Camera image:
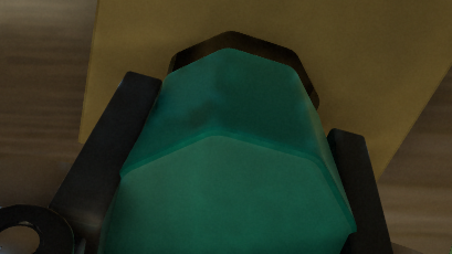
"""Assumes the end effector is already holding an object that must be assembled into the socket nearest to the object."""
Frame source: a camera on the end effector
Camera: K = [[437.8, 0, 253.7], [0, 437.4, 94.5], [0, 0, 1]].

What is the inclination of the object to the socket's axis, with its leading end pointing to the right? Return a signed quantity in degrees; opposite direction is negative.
-3
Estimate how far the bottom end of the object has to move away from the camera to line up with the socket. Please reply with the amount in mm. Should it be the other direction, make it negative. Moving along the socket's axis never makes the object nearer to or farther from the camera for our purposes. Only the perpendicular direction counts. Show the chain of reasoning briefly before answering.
Leading end at (235, 125), socket at (238, 103)
Gap along the axis ≈ 9.0 mm
Pushed straight in, it lands at (238, 105)
Its miss has a component of 1.7 px further from the camera
Scale that way ≈ 3.28 px/mm
Offset = 1.7 / 3.28 = 0.5 mm
Answer: -0.5
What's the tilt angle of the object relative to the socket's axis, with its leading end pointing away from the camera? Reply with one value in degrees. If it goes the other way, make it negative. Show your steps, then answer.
Leading end at (235, 125)
30 mm back along its center line: (229, 204)
If it were straight, that would be at (218, 221)
The difference has a component of 17.4 px nearer to the camera
At about 3.98 px/mm, that's 17.4 / 3.98 = 4.4 mm
Its back end leans asin(4.4 / 30) = 8° that way, so its leading end points further from the camera
Answer: 8
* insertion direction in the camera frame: [0.06, -0.52, 0.85]
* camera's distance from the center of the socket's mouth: 11.2 cm
